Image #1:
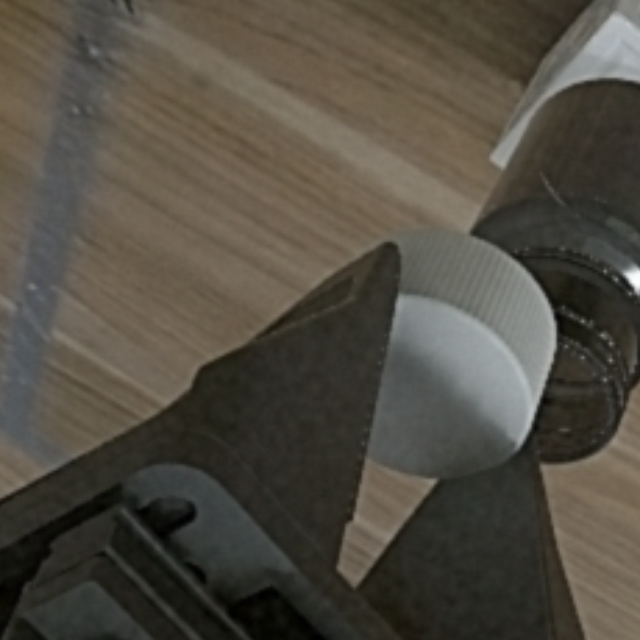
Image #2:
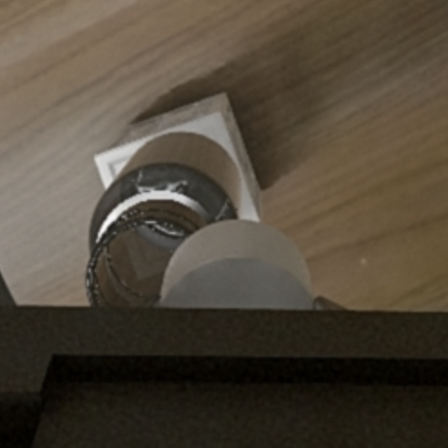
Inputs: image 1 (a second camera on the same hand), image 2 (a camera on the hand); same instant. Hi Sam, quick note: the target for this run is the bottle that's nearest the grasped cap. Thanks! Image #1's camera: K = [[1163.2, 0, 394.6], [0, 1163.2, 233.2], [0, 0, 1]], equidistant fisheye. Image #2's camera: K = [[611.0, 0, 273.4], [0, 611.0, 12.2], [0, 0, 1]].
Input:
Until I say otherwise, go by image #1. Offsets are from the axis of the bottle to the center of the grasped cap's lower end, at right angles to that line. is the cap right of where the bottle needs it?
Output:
no
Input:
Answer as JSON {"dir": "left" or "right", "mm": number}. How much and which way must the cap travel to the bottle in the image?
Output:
{"dir": "right", "mm": 18.3}
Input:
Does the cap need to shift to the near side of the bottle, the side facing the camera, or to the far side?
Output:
far
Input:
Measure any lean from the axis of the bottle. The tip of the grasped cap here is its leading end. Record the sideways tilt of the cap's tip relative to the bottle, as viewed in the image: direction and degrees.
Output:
Left, 3°
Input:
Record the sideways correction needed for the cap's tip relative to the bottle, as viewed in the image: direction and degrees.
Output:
Right, 3°
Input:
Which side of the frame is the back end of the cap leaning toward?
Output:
Right
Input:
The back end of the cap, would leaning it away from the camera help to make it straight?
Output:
Yes
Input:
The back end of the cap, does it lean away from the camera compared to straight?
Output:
No
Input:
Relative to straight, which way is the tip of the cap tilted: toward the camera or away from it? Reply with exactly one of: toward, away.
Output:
away
